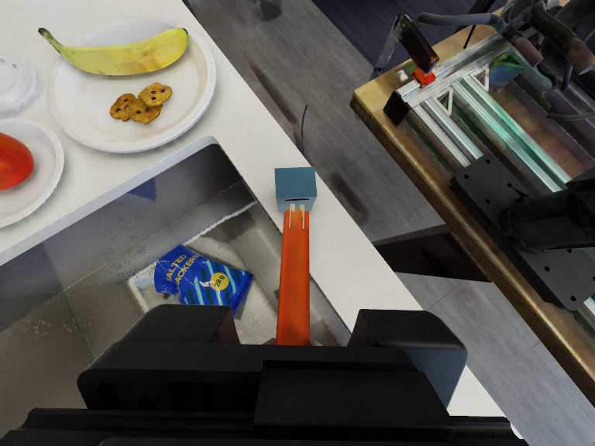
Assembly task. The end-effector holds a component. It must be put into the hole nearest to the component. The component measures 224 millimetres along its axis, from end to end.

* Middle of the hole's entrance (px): [296, 199]
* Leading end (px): [297, 204]
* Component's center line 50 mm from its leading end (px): [295, 250]
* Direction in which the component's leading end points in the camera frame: [0.03, -0.88, 0.47]
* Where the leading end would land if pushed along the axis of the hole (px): [296, 198]
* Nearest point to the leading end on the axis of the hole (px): [297, 205]

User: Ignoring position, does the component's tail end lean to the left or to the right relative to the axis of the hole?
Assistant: Left

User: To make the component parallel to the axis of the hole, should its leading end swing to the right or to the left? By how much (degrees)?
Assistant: Left, 5°

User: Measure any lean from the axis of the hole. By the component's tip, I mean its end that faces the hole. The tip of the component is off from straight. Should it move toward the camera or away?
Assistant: toward

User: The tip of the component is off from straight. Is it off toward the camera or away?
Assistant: away

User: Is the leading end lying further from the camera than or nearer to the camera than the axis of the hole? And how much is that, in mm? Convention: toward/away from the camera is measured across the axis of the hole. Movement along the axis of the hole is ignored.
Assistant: Unclear from this view: probably between 10.0 mm nearer and 5.0 mm further. I'd look again from closer, or from another side.
